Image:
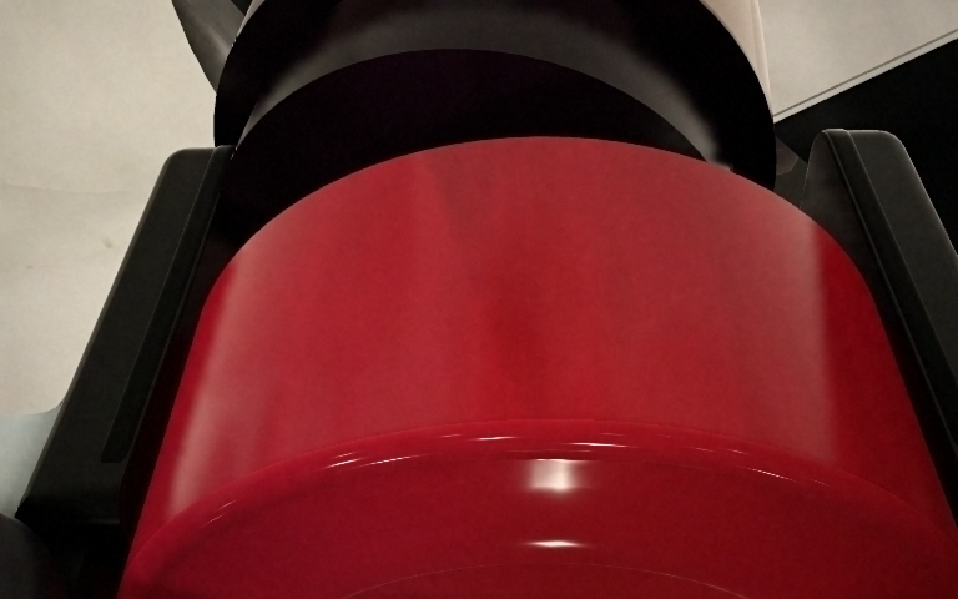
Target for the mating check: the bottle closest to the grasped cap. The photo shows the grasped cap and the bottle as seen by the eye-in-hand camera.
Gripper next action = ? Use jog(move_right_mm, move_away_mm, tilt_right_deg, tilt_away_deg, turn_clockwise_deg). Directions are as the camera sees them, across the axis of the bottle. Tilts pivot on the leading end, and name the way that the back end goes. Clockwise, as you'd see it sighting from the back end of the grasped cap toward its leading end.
jog(-5.7, -2.0, -5, 0, 0)
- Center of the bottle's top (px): (474, 277)
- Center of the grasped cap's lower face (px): (533, 403)
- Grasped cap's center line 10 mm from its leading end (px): (536, 520)
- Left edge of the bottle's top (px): (214, 246)
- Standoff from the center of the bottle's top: 10.5 mm
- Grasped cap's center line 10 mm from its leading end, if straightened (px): (523, 520)
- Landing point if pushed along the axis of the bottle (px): (542, 302)
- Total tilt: 5°
